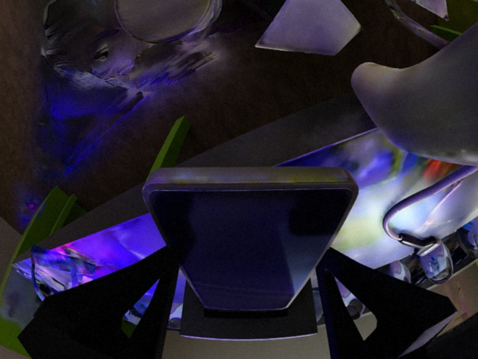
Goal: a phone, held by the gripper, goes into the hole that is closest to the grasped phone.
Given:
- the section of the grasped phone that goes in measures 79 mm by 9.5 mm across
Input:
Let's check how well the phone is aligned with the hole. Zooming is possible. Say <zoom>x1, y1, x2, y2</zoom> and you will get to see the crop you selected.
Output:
<zoom>150, 150, 350, 350</zoom>
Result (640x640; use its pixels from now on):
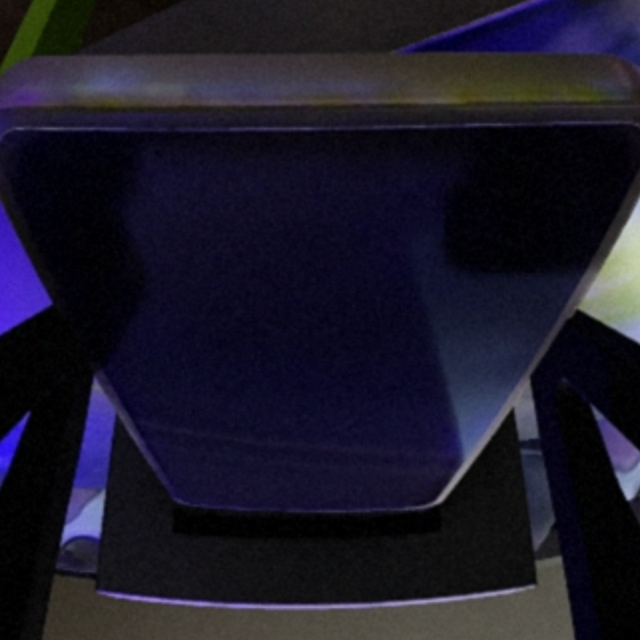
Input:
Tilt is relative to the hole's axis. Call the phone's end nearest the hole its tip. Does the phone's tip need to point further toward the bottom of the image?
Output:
No
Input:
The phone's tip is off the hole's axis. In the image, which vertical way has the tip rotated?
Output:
Down
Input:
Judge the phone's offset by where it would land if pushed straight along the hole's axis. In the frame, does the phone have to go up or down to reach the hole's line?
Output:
It has to go down in the frame.
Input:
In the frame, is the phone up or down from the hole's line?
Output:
It's up from the line in the frame.
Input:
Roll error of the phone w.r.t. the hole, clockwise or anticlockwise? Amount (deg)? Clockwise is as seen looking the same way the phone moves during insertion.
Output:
1° clockwise
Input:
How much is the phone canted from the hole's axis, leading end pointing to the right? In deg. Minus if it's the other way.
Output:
0
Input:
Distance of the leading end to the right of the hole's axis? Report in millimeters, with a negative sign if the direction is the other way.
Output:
+0.2
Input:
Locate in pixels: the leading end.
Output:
(307, 497)
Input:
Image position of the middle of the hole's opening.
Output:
(306, 521)
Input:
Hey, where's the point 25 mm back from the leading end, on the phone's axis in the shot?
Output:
(308, 475)
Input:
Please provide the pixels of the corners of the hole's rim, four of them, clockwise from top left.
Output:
(174, 500), (438, 499), (441, 532), (171, 533)
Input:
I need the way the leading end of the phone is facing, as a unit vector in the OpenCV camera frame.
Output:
[0.01, 0.76, 0.65]
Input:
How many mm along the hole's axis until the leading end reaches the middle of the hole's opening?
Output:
Unclear when looking along the axis: roughly 0 to 19 mm. A side view would settle it.
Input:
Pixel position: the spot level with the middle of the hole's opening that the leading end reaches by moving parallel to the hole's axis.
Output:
(307, 498)
